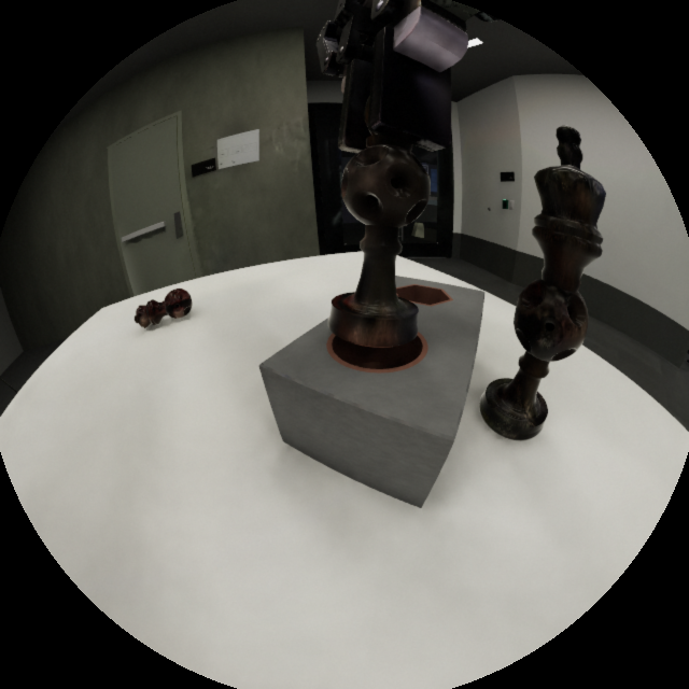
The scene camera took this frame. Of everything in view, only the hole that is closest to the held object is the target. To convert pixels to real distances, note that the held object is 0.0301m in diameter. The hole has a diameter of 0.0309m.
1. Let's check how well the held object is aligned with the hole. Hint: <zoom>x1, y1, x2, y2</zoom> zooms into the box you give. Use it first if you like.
<zoom>170, 90, 590, 510</zoom>
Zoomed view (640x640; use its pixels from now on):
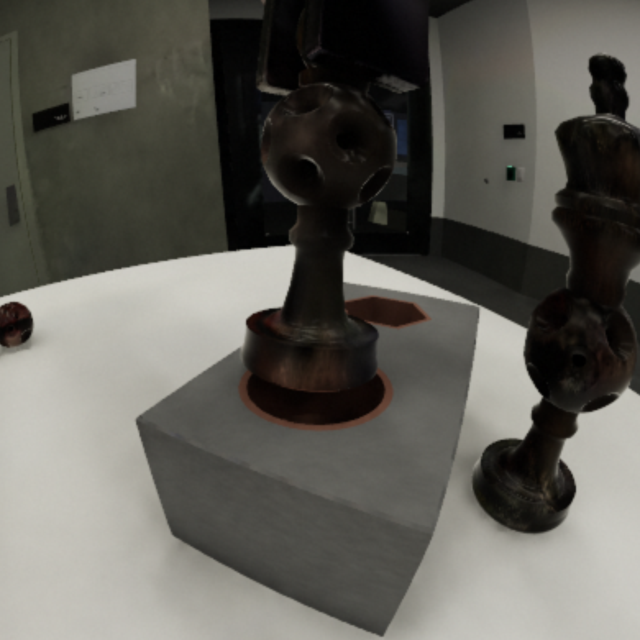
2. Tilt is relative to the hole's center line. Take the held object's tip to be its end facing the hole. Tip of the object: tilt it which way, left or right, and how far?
5° to the right
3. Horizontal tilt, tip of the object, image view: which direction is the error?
Left
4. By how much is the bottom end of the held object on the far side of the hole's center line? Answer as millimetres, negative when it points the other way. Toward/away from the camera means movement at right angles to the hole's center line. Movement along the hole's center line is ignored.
1.9
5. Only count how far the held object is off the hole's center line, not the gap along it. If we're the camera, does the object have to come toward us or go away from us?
toward us
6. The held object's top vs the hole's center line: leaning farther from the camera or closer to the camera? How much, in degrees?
farther, 4 degrees
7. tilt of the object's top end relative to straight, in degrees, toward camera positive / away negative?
-4°
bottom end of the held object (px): (308, 362)
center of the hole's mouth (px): (315, 383)
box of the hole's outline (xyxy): [246, 353, 385, 424]
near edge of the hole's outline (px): (315, 424)
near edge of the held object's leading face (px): (307, 394)
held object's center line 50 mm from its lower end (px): (327, 128)
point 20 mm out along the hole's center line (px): (317, 297)
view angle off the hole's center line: 60 degrees
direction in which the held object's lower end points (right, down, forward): [-0.05, 0.89, 0.46]
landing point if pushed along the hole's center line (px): (308, 379)
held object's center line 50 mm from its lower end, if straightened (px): (305, 124)
